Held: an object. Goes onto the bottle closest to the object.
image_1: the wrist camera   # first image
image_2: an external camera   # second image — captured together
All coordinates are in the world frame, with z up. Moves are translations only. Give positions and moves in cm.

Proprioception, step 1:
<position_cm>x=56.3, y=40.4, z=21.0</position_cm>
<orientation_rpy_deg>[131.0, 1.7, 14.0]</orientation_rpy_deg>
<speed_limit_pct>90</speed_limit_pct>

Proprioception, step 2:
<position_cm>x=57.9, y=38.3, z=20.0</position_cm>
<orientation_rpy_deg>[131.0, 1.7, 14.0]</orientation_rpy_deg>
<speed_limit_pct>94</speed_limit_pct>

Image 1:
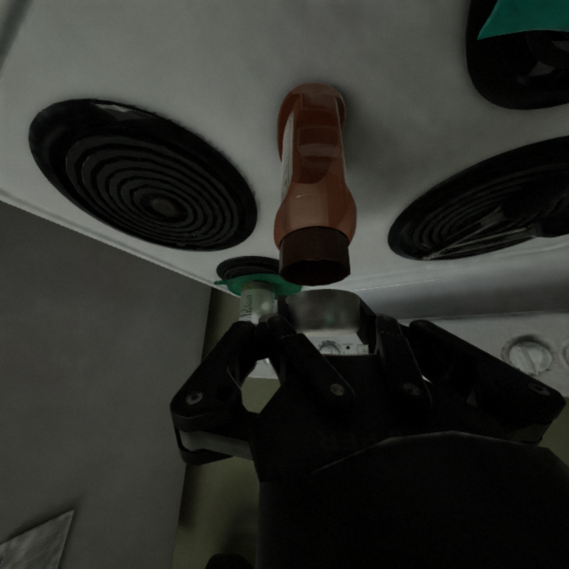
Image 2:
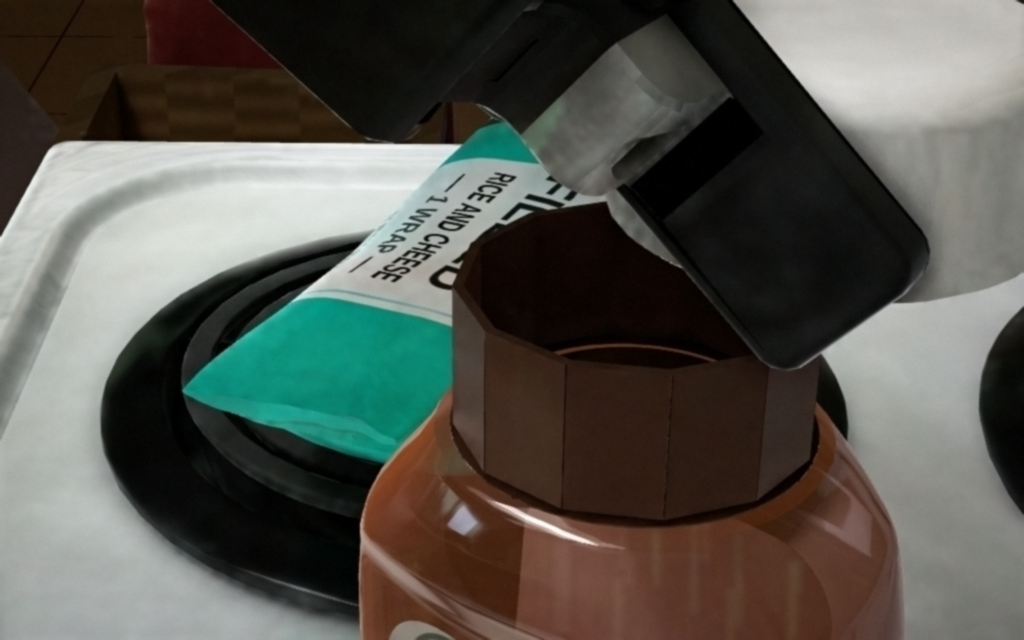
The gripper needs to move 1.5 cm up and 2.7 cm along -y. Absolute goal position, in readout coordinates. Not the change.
x=57.9, y=35.6, z=21.5
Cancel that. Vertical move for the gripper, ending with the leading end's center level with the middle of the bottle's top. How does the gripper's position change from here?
x=0.0, y=0.0, z=-1.2
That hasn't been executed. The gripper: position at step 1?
x=56.3, y=40.4, z=21.0
